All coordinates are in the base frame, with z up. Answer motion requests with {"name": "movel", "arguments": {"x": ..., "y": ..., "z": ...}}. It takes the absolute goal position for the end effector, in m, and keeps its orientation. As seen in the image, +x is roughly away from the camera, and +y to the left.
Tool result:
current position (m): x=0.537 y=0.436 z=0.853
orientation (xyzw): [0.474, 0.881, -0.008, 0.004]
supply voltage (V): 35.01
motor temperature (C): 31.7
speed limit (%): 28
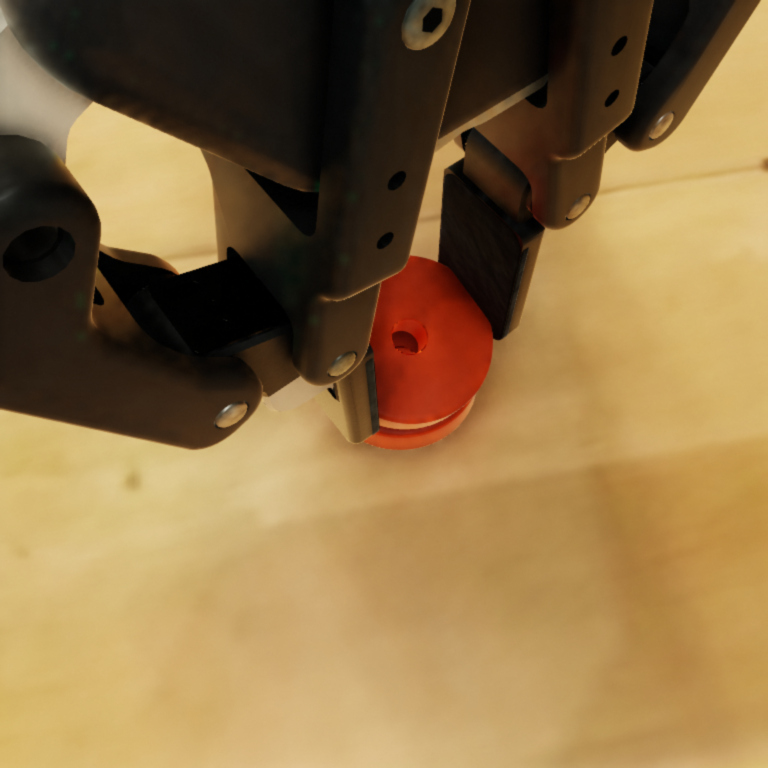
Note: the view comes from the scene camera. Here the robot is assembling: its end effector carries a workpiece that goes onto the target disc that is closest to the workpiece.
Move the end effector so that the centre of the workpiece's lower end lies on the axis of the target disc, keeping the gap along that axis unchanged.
{"name": "movel", "arguments": {"x": 0.537, "y": 0.436, "z": 0.853}}
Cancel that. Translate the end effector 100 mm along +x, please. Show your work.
Now at x=0.537 y=0.436 z=0.853
Move by x=0.100 y=0.000 z=0.000
x: 0.537 + 0.100 = 0.637
y: 0.436 + 0.000 = 0.436
z: 0.853 + 0.000 = 0.853
=> {"name": "movel", "arguments": {"x": 0.637, "y": 0.436, "z": 0.853}}
